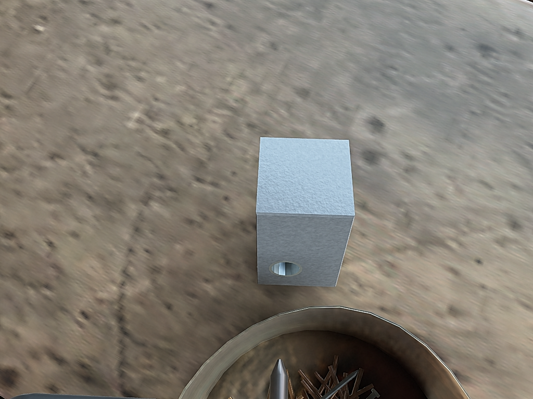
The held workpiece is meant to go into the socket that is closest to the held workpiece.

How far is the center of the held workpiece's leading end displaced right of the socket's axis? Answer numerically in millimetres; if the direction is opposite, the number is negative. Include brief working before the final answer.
Leading end at [279, 359], socket at [285, 268]
Gap along the axis ≈ 40.0 mm
Pushed straight in, it lands at [281, 255]
Its miss has a component of 3.9 px left
Scale that way ≈ 2.56 px/mm
Offset = 3.9 / 2.56 = 1.5 mm
So: -1.5
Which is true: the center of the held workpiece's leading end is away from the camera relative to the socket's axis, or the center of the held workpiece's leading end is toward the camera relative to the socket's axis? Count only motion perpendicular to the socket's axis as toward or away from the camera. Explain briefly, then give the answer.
Leading end at [279, 359], socket at [285, 268]
Gap along the axis ≈ 40.0 mm
Pushed straight in, it lands at [281, 255]
Its miss has a component of 13.3 px toward the camera
Scale that way ≈ 1.23 px/mm
Offset = 13.3 / 1.23 = 10.8 mm
So: Toward
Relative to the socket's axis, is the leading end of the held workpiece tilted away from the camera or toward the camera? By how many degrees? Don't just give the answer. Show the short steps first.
If it were straight, the held workpiece would be seen about 72° from end-on
It's seen about 71° from end-on
Its tail end leans 72 - 71 = 1° toward the camera, so its leading end points away from the camera
So: 1 degree away
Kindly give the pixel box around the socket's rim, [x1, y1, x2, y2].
[271, 262, 299, 275]
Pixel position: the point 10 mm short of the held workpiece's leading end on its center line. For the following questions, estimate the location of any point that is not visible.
[278, 390]
